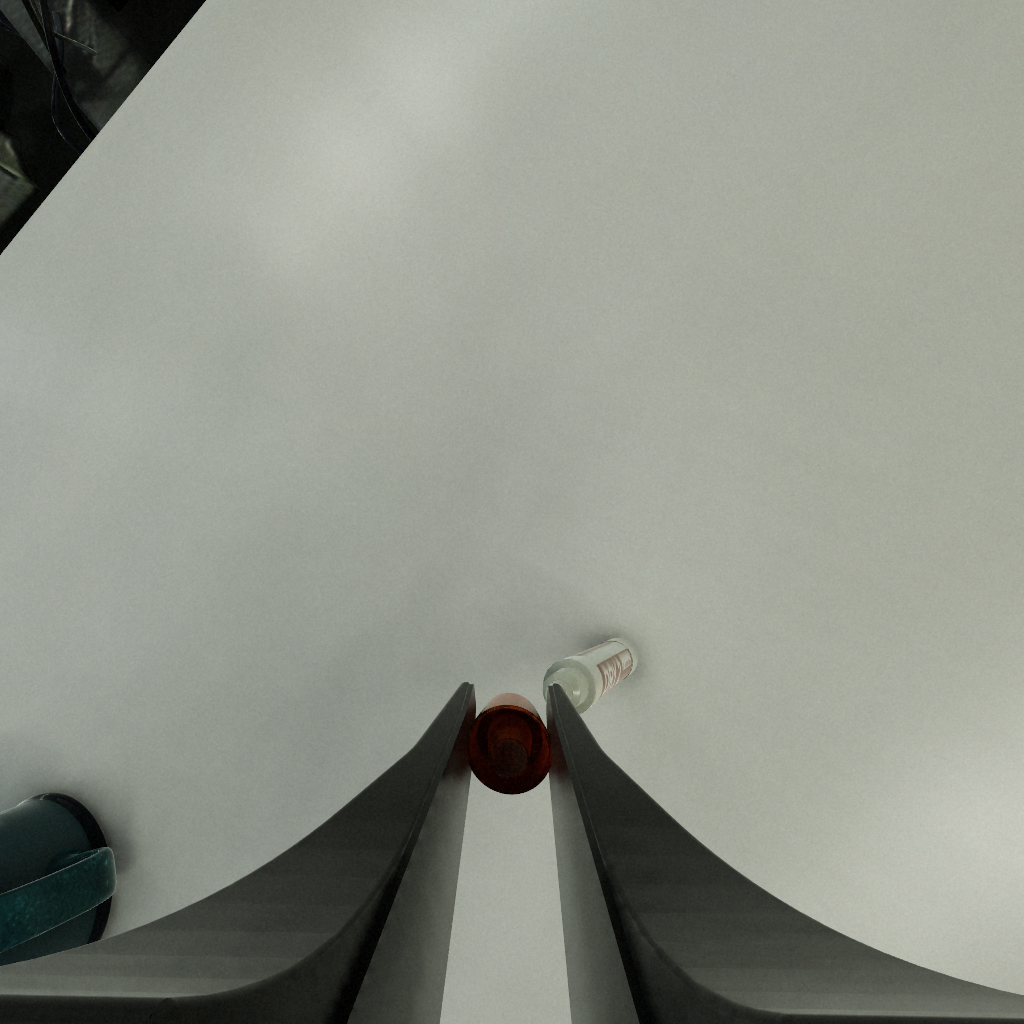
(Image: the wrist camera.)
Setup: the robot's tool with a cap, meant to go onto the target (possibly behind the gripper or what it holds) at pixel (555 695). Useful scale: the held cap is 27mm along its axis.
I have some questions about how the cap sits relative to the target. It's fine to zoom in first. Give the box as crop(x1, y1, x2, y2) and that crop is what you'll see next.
crop(420, 630, 610, 820)
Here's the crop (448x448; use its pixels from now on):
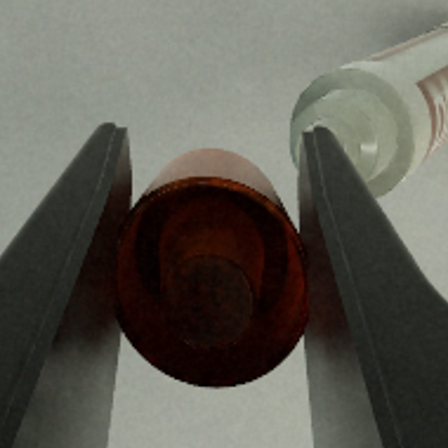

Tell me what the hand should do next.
Swing the cap's tail end 14° to the left and 4° toward the top of the picture, pivoting on its leading end. Shift the cap 5.7 mm to the right and 3.0 mm toward the top of the picture. Then guide it straight on.

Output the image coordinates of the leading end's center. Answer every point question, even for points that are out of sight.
(214, 217)

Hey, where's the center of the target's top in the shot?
(320, 154)

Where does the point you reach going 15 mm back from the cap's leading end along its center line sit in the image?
(202, 264)

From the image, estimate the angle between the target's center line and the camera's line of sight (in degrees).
17°

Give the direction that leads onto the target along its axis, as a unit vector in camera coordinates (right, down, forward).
[0.31, 0.14, 0.94]

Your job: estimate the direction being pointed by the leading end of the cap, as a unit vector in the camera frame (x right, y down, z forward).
[0.07, 0.07, 1.00]

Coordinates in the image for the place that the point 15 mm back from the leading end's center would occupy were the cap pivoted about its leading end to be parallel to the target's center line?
(165, 250)

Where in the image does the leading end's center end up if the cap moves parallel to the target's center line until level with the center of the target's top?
(275, 177)
